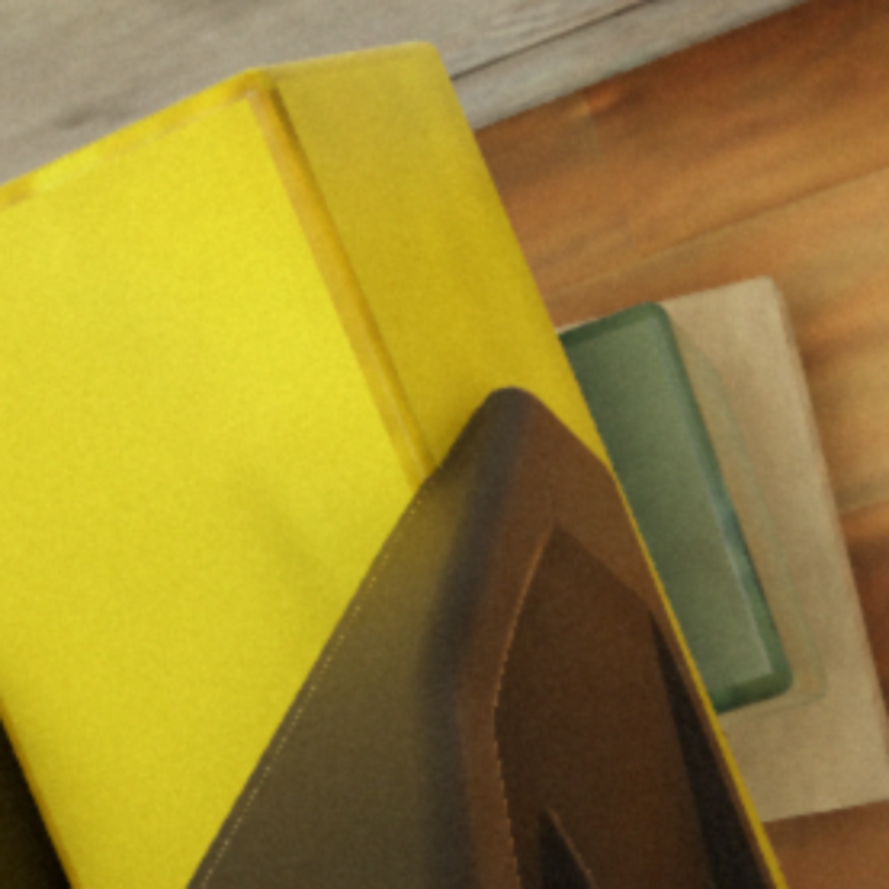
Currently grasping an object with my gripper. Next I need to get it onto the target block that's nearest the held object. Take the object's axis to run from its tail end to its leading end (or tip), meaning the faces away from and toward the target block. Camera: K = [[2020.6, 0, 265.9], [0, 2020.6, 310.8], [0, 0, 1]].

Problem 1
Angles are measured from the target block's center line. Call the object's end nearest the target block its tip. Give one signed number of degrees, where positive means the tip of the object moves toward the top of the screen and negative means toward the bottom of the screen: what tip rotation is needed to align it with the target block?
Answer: -20
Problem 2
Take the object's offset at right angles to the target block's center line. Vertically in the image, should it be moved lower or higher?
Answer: Higher
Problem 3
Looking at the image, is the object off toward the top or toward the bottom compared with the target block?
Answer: It's off toward the bottom of the image.
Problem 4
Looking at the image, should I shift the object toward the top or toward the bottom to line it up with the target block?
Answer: Shift it toward the top of the image.
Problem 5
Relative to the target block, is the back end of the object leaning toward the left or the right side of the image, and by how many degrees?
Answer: Toward the left side, 3 degrees
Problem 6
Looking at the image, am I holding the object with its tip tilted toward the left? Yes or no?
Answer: No
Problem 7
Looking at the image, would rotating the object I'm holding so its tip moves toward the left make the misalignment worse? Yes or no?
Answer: No
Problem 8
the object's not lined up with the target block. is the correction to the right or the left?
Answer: to the right
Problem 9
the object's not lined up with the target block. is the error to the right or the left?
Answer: to the left
